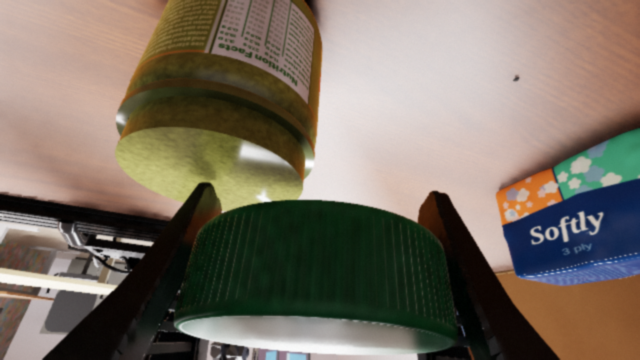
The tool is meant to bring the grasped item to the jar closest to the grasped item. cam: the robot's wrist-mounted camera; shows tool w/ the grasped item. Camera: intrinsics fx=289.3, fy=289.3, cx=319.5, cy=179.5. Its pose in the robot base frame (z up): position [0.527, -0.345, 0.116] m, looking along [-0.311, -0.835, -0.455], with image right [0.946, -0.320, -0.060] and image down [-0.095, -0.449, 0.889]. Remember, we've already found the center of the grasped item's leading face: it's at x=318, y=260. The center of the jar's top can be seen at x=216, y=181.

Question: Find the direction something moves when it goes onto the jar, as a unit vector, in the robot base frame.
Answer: [0.00, 0.00, -1.00]
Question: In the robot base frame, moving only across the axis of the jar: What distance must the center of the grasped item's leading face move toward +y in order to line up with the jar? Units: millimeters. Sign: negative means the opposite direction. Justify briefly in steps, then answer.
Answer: Move to the right ≈ -34.4 mm, along [0.85, -0.52, 0.00]
Move further from the camera ≈ 12.0 mm, along [-0.52, -0.85, 0.00]
y: -34.4 × -0.52 + 12.0 × -0.85 = 7.7 mm
Answer: 7.7
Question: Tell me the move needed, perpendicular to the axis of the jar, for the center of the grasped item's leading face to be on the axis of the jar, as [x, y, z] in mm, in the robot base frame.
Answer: [-35.5, 7.8, 0.0]
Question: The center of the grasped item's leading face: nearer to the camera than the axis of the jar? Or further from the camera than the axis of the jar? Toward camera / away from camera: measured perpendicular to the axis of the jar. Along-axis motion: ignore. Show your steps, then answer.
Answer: Leading end at x=318, y=260, jar at x=216, y=181
Gap along the axis ≈ 24.7 mm
Pushed straight on, it lands at x=323, y=182
Its miss has a component of 15.7 px nearer to the camera
Scale that way ≈ 1.31 px/mm
Offset = 15.7 / 1.31 = 12.0 mm
Answer: nearer
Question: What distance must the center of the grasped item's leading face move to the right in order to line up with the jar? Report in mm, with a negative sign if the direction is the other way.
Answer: -34.4
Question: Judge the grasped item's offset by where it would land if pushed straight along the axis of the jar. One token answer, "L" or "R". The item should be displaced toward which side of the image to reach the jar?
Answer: L
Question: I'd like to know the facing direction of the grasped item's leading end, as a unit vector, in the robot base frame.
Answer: [-0.05, -0.13, -0.99]
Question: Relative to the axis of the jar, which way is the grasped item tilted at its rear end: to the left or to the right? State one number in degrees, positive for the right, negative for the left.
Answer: -1
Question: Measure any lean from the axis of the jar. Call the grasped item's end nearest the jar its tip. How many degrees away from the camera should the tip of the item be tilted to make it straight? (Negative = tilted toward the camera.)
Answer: -8°
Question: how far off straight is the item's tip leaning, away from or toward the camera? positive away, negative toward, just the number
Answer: +8°
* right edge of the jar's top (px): x=302, y=194
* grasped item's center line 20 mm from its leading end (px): x=314, y=340
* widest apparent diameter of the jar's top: 193 px
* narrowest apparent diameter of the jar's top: 75 px
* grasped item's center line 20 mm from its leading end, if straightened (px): x=313, y=340
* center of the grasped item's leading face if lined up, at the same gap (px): x=197, y=255
